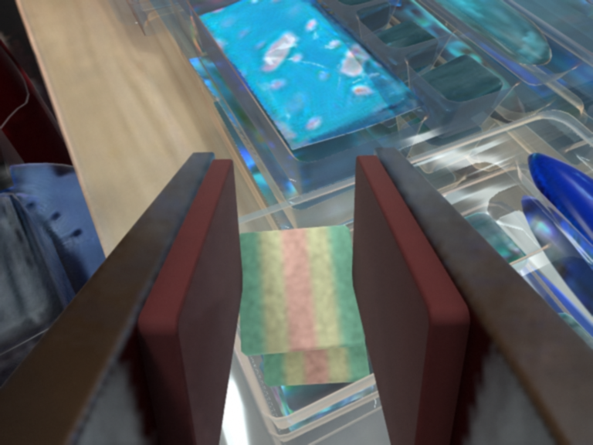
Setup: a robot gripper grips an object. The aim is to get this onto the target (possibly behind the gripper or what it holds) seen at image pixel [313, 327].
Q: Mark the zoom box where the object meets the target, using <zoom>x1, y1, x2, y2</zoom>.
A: <zoom>120, 165, 400, 445</zoom>
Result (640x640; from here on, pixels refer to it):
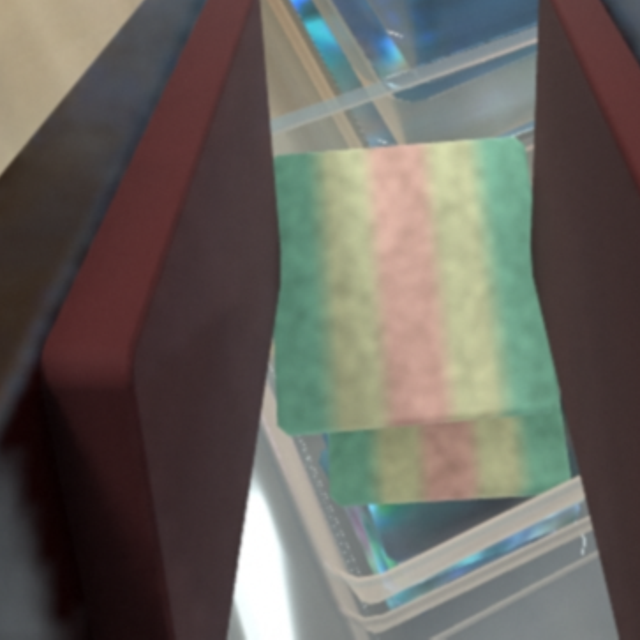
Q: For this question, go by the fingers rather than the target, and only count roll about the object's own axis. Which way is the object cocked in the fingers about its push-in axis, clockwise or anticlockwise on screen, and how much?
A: anticlockwise, 3°
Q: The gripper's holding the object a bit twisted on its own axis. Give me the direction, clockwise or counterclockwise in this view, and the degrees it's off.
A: Counterclockwise, 3°
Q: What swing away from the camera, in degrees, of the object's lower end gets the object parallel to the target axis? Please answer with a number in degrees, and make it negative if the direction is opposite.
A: -14
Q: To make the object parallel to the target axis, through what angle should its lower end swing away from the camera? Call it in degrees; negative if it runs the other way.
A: -14
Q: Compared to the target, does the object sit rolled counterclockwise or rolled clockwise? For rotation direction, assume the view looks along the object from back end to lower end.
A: counterclockwise
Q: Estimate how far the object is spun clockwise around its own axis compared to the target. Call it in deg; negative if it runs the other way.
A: -2
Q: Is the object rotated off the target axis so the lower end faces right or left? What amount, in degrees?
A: left, 1°
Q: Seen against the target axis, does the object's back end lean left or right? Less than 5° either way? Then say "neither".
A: neither
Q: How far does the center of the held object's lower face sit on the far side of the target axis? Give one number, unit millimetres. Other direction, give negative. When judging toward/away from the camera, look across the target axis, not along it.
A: 0.2
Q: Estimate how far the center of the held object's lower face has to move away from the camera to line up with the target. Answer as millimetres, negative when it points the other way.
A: -0.2
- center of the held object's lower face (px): [407, 284]
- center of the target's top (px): [442, 371]
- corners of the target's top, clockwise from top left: [324, 271], [541, 260], [575, 486], [327, 500]
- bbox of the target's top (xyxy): [324, 260, 575, 500]
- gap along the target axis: 16.1 mm
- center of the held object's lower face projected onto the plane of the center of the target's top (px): [408, 369]
